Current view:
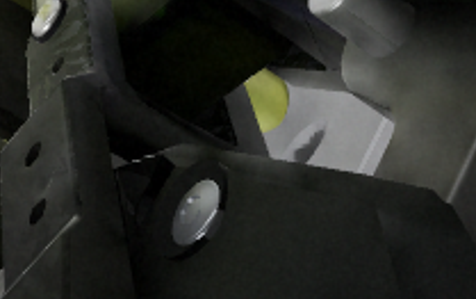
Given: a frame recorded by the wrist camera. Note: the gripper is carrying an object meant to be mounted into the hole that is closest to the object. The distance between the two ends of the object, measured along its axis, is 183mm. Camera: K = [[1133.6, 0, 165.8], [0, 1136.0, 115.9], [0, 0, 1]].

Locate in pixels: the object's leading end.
[275, 113]
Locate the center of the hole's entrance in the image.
[299, 152]
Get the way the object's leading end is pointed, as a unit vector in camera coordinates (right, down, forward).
[0.77, 0.43, 0.48]
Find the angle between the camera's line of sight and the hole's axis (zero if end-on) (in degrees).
59°
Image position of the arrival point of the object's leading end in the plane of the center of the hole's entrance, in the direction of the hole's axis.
[304, 129]
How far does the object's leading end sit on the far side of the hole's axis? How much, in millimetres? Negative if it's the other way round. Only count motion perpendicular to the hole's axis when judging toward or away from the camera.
2.2
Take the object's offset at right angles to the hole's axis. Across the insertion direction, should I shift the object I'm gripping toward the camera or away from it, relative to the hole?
I should shift it toward the camera.
